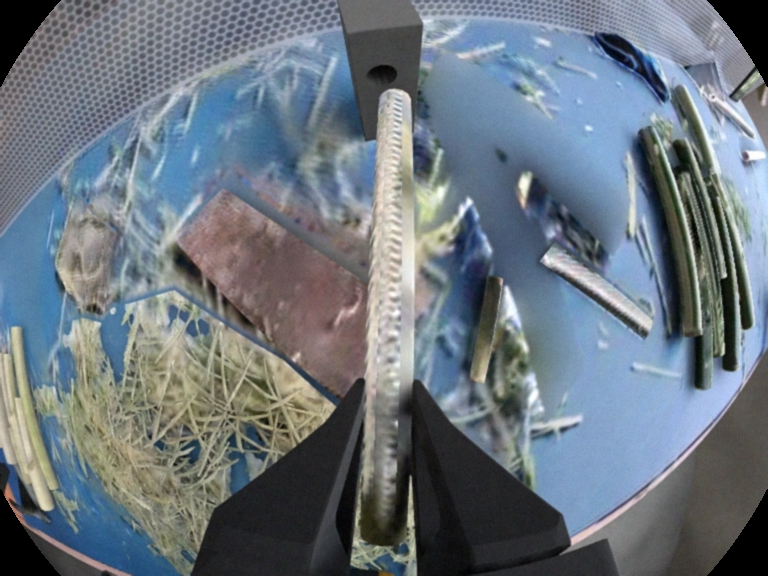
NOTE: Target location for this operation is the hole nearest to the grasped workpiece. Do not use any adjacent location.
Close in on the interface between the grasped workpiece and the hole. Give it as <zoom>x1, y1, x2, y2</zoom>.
<zoom>290, 20, 490, 220</zoom>
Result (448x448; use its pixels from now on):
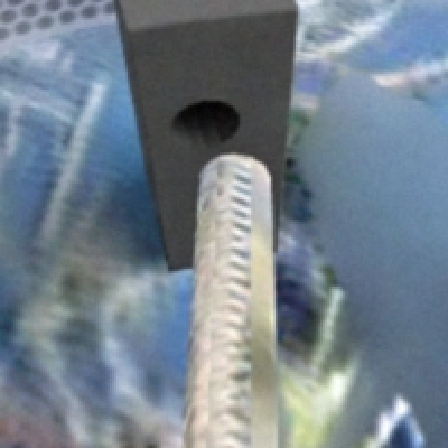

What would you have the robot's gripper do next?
Swing the grasped workpiece's back end 11 deg right and 13 deg to the far side, pivoting on its leading end. Move the grasped workpiece 3 mm left. Then slide it straight in.

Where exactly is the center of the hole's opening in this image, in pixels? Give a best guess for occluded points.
(205, 125)

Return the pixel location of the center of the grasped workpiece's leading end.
(235, 180)

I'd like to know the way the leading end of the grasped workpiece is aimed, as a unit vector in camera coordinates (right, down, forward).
[0.03, -0.96, 0.28]

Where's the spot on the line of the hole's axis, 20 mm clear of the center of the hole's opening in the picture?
(221, 174)

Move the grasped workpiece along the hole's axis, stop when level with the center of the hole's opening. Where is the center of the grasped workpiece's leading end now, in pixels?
(216, 122)

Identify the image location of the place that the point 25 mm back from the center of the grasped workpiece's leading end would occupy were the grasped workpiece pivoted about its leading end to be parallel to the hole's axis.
(258, 255)

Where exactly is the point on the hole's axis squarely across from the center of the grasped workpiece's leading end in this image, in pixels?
(224, 184)
